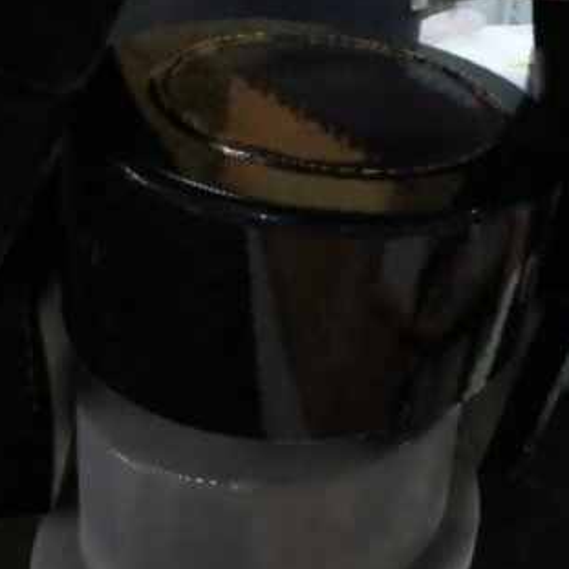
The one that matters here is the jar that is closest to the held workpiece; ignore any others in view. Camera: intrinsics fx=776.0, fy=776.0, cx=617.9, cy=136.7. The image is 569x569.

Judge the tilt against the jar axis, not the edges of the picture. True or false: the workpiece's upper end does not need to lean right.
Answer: true

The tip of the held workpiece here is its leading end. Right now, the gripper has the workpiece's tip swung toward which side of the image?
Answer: Left

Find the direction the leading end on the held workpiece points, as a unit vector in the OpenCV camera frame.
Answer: [-0.26, 0.89, 0.38]

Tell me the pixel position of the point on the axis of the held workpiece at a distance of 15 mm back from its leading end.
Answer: [336, 156]

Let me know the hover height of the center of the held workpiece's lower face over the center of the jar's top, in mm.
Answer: 10.1

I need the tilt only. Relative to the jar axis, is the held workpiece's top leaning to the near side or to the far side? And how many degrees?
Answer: 6° to the near side

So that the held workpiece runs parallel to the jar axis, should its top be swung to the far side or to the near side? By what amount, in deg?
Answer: 6° to the far side

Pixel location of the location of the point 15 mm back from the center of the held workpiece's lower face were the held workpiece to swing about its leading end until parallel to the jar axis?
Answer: [329, 149]

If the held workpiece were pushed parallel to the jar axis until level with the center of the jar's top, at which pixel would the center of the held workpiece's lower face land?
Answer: [313, 359]

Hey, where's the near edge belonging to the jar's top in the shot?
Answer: [276, 487]

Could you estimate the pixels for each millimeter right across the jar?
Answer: 9.8

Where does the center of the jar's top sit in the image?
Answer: [289, 354]

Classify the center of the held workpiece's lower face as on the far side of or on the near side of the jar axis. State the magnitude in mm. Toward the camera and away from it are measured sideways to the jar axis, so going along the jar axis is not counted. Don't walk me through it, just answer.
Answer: 1.1 mm to the near side

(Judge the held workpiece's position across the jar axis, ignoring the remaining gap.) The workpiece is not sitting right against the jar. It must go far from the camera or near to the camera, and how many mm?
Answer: Far from the camera, by 1.1 mm.

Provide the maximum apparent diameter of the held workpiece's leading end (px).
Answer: 464

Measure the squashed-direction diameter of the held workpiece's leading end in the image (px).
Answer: 266

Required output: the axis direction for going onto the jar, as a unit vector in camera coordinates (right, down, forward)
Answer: [-0.19, 0.93, 0.31]

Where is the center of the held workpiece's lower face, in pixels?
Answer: [319, 279]
